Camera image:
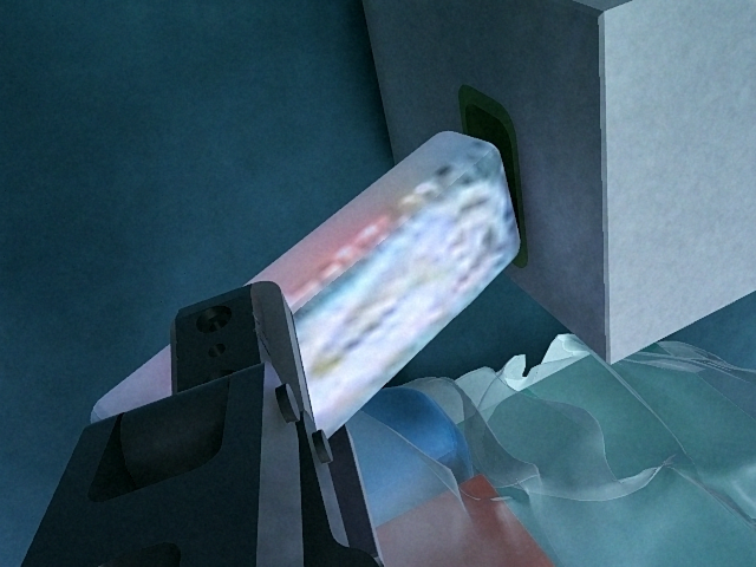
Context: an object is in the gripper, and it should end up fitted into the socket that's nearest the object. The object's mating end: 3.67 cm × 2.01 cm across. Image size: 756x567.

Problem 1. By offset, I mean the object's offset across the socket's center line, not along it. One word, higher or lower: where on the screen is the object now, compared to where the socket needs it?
lower

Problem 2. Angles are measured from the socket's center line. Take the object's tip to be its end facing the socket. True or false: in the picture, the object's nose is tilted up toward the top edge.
True

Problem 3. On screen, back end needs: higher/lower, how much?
Higher, 15°

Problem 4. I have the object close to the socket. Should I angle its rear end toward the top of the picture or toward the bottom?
Top

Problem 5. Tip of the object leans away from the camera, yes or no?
Yes

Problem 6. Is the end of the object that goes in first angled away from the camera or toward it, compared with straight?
away

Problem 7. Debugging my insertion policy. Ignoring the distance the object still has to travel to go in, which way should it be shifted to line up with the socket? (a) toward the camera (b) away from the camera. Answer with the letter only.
b
